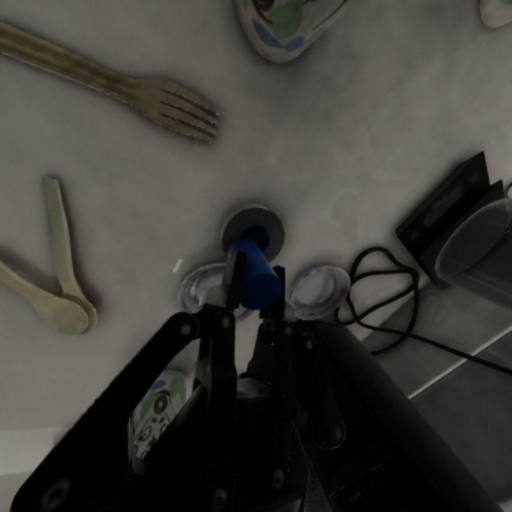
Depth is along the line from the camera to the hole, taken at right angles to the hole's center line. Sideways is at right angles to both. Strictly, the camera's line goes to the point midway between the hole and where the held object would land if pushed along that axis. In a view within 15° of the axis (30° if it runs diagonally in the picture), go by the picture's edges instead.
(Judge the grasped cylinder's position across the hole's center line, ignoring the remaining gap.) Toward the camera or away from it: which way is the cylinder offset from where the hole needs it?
Away

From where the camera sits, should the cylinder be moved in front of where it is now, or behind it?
in front

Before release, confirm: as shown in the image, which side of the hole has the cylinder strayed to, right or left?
Left
